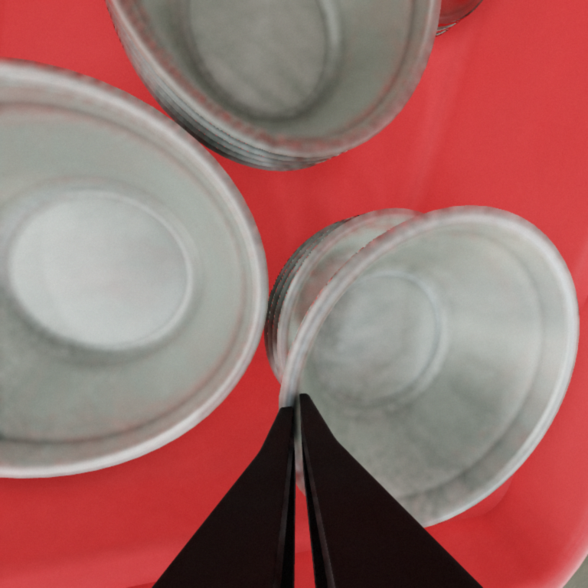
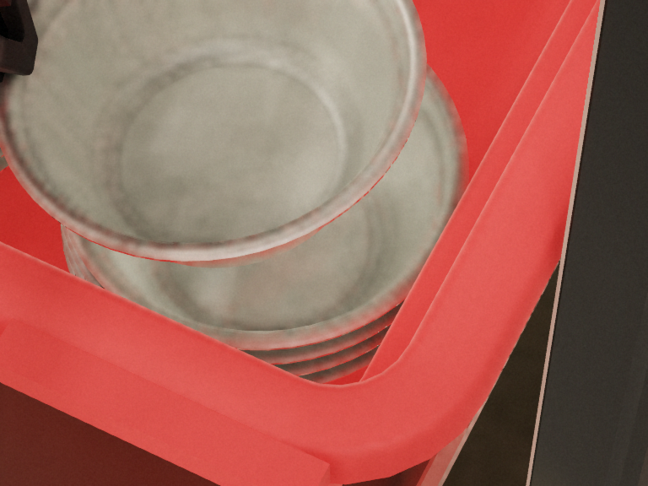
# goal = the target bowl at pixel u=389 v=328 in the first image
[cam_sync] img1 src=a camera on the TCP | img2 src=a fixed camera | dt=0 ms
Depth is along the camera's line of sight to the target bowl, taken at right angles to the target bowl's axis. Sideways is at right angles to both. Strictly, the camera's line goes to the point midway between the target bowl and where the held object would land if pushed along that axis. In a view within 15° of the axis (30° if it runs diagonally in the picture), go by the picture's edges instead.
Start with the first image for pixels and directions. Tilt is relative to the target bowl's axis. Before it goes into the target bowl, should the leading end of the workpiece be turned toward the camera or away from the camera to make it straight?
toward
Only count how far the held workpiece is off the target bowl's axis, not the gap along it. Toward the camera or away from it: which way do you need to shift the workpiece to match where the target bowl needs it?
Away
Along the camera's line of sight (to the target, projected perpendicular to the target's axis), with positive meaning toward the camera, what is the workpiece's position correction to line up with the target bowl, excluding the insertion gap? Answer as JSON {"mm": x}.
{"mm": -8}
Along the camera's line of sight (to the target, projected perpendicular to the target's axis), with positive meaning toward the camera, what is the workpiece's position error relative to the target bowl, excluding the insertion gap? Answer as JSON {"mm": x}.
{"mm": 8}
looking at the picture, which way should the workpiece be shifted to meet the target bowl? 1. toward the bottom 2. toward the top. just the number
2
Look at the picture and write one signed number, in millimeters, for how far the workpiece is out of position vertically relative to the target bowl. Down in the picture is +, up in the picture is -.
+9 mm
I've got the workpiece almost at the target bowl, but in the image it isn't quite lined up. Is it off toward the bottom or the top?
bottom
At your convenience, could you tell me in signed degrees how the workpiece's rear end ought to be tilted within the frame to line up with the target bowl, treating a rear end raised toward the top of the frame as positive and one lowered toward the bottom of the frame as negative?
+2°
